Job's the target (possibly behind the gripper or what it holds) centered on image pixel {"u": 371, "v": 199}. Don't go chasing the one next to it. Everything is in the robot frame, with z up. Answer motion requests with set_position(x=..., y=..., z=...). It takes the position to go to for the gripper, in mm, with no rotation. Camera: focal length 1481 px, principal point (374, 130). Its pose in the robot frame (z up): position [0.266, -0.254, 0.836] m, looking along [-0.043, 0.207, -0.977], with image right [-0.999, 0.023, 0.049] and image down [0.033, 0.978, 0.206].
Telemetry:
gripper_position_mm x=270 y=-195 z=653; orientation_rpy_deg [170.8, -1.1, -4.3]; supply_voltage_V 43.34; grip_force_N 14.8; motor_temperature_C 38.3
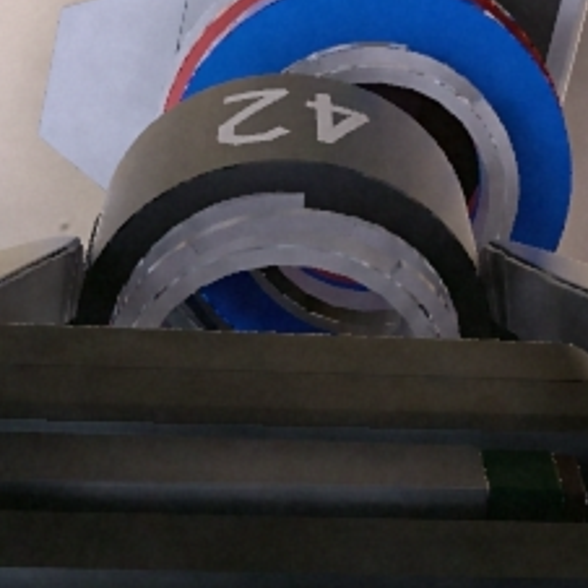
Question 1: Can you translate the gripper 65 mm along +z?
set_position(x=270, y=-195, z=718)
